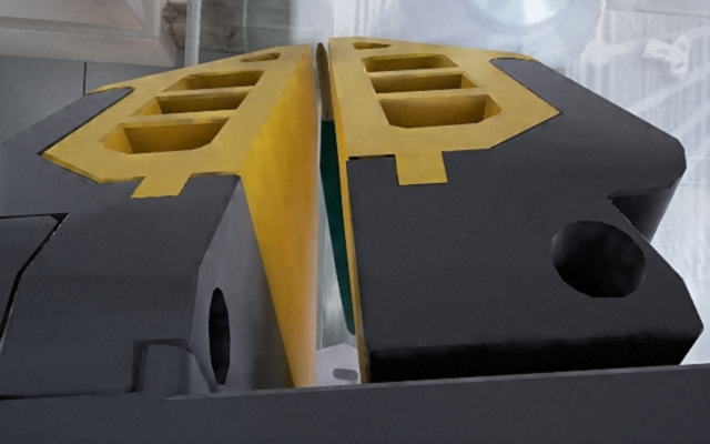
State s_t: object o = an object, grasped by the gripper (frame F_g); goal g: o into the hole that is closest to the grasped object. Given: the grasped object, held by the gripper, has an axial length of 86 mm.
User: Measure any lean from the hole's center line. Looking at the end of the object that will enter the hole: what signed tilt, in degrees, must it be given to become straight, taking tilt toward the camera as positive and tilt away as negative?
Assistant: 21°
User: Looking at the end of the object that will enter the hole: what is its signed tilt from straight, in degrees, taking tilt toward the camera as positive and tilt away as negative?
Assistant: -21°
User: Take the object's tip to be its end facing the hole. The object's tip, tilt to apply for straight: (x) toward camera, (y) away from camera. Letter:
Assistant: x
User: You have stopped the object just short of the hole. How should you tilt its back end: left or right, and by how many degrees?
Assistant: Right, 11°
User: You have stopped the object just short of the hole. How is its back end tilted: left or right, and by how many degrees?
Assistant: Left, 11°
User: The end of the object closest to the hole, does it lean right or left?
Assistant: It leans right.
